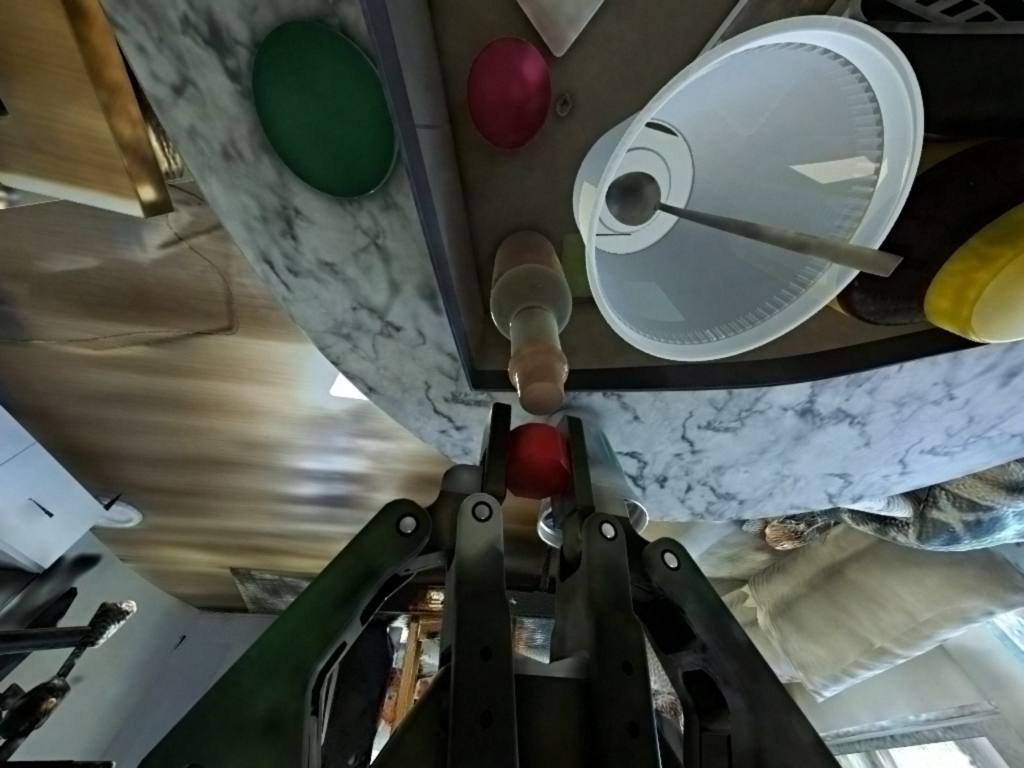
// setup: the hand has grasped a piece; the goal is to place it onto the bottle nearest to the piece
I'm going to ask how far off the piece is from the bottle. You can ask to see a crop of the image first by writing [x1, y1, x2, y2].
[450, 350, 620, 520]
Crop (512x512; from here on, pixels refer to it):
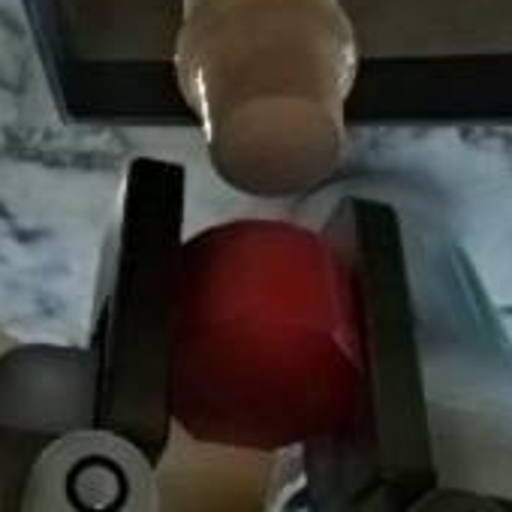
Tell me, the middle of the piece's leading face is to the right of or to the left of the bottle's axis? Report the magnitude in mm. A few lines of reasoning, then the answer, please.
Leading end at [253, 289], bottle at [275, 149]
Gap along the axis ≈ 15.6 mm
Pushed straight on, it lands at [247, 202]
Its miss has a component of 33.3 px left
Scale that way ≈ 7.49 px/mm
Offset = 33.3 / 7.49 = 4.4 mm
Answer: 4.4 mm left
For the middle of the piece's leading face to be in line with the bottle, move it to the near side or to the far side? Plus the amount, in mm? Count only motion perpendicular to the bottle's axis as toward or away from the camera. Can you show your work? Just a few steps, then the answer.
Leading end at [253, 289], bottle at [275, 149]
Gap along the axis ≈ 15.6 mm
Pushed straight on, it lands at [247, 202]
Its miss has a component of 50.6 px to the far side
Scale that way ≈ 5.57 px/mm
Offset = 50.6 / 5.57 = 9.1 mm
Answer: 9.1 mm to the near side
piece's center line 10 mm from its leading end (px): [257, 353]
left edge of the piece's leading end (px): [157, 296]
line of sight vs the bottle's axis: 41°
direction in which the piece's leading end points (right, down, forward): [0.00, -0.60, 0.80]
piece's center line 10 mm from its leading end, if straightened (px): [258, 354]
